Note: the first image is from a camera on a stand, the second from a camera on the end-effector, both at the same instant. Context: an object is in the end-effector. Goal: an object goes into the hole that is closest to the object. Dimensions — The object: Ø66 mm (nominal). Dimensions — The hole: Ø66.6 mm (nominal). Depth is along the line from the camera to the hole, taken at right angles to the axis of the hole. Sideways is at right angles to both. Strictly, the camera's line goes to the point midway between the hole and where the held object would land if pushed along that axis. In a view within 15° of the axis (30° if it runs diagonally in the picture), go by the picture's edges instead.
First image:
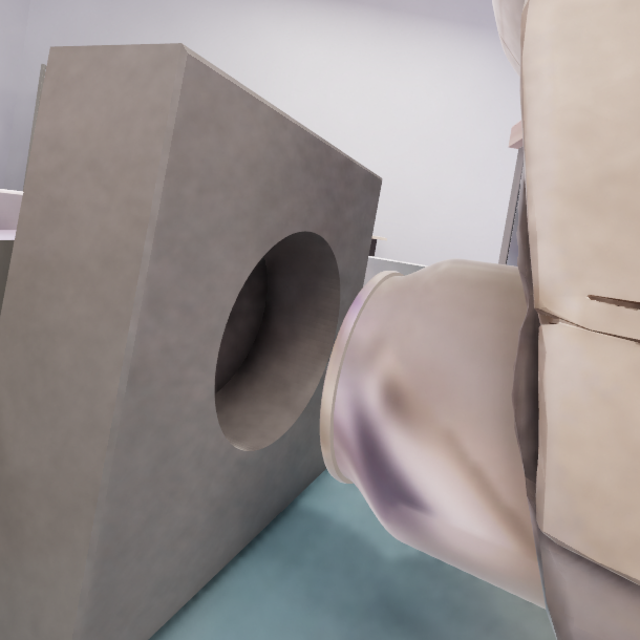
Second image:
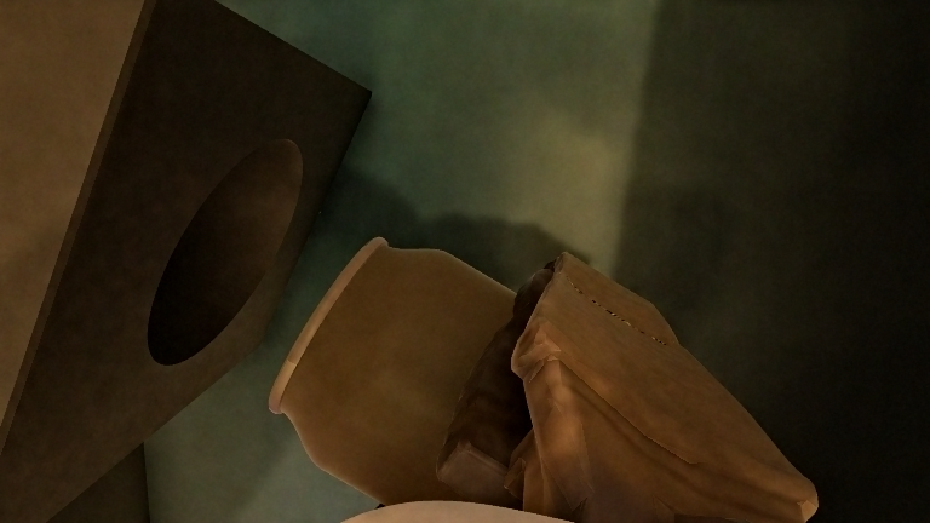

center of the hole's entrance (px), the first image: (291, 337)
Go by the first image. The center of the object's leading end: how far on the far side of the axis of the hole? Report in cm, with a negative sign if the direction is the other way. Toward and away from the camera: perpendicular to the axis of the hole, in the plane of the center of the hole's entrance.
-0.60
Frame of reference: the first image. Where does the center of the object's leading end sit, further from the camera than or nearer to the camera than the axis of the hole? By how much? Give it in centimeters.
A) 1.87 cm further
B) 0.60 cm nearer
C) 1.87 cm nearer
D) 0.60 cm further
B
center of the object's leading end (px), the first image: (372, 370)
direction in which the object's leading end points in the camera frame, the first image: [-0.89, -0.12, 0.44]
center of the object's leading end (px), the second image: (327, 319)
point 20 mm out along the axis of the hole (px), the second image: (304, 285)
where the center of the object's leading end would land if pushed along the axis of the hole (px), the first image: (280, 342)
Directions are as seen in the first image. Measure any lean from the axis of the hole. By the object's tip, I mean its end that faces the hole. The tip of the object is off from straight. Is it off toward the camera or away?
away
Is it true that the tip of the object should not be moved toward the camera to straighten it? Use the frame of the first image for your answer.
No
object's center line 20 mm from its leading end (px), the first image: (445, 390)
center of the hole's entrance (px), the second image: (237, 251)
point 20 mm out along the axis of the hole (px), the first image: (349, 354)
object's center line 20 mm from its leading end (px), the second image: (390, 356)
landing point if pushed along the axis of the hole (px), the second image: (230, 271)
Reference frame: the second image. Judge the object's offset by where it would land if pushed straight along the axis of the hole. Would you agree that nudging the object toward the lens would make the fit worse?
No
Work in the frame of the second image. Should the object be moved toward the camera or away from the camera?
toward the camera
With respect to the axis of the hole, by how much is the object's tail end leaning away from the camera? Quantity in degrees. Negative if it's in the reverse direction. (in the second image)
-1
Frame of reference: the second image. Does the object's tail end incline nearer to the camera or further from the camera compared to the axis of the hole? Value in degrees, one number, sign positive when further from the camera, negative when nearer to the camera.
-1
